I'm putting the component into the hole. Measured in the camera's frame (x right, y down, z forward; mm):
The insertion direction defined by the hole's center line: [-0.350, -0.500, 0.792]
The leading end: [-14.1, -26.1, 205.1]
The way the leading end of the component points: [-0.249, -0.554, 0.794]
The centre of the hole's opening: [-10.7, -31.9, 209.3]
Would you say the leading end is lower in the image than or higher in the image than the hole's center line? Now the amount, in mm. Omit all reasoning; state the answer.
Lower, 2.7 mm
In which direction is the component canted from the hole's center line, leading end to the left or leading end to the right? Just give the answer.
Right
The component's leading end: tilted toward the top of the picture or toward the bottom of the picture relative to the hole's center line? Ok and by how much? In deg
Up, 3°
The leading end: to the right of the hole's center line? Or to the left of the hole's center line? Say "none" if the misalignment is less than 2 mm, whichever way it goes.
Left
